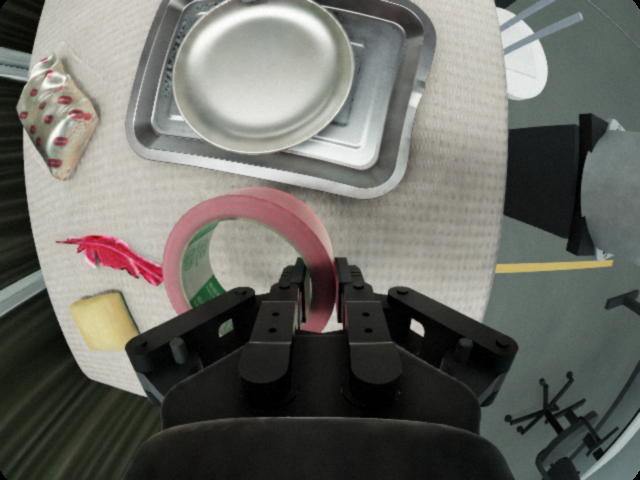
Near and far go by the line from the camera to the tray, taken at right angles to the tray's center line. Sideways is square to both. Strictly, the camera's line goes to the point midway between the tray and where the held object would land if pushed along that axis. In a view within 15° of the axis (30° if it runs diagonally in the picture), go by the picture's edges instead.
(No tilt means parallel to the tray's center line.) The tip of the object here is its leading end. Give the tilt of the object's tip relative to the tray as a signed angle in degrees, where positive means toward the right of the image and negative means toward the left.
-4.5°
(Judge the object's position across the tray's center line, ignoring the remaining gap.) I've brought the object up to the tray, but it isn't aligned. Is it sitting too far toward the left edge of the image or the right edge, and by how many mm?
The left edge, 6 mm
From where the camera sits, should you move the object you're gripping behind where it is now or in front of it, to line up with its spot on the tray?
Behind
